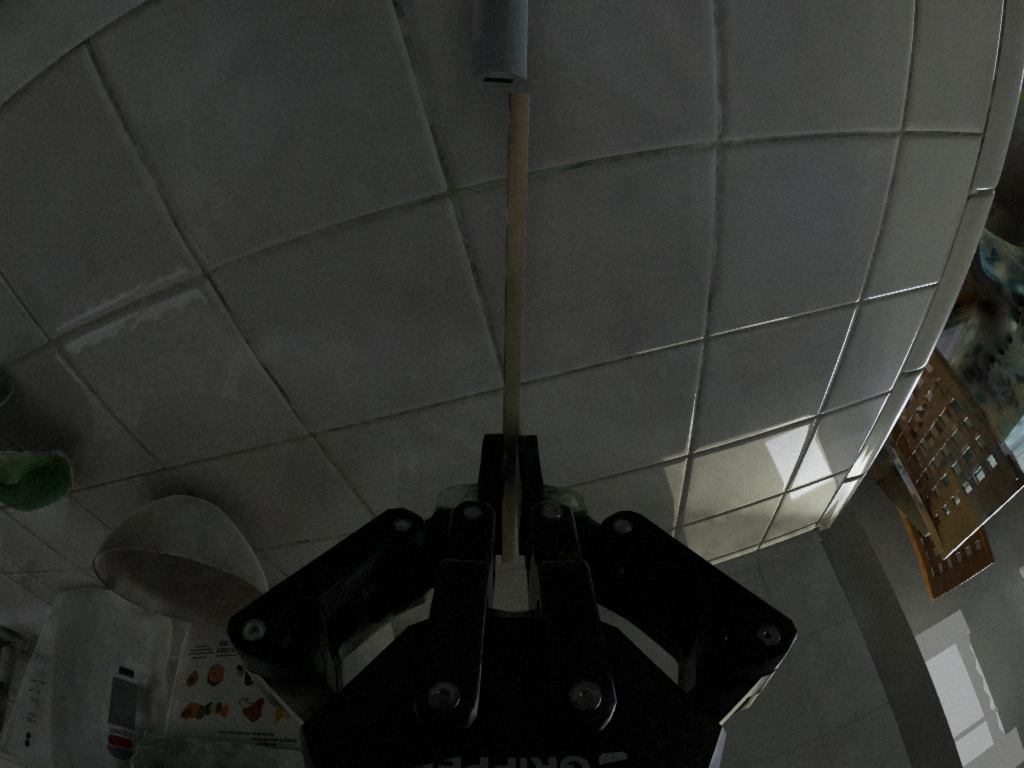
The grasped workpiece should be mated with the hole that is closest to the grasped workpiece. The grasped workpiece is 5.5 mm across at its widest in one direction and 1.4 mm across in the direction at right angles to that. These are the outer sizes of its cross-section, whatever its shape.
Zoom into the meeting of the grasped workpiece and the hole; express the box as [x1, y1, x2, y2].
[450, 40, 610, 200]
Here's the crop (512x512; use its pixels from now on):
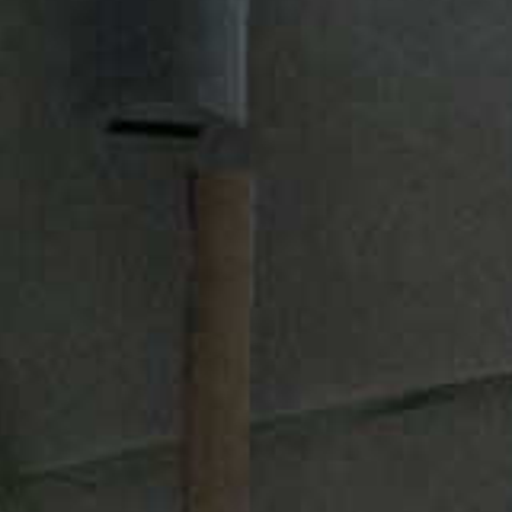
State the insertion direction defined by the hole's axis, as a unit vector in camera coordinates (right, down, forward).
[0.02, -0.96, -0.27]
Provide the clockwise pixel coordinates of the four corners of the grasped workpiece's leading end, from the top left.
(187,168), (192,167), (255,170), (250,171)
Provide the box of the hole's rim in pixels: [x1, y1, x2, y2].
[104, 119, 206, 138]
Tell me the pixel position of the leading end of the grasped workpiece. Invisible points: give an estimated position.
(221,169)
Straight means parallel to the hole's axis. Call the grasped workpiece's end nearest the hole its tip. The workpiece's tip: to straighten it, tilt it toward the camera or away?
Away, by 12°.
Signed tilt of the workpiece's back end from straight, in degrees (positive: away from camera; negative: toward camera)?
+12°
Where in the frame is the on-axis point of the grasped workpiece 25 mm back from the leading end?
(214,454)
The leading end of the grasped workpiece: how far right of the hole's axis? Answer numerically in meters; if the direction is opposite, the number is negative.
0.0056
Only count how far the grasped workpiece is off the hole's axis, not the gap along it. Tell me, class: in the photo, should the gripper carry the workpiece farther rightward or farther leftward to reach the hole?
It should carry it farther leftward.
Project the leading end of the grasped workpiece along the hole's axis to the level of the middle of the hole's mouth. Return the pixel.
(222,127)
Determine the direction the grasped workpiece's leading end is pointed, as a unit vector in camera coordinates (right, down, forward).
[0.02, -0.88, -0.47]
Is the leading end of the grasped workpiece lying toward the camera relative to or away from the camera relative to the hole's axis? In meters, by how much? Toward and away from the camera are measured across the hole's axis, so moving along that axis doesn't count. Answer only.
Toward, 0.0008 m
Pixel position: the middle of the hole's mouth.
(155,128)
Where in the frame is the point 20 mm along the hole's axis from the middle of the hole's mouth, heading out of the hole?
(149,352)
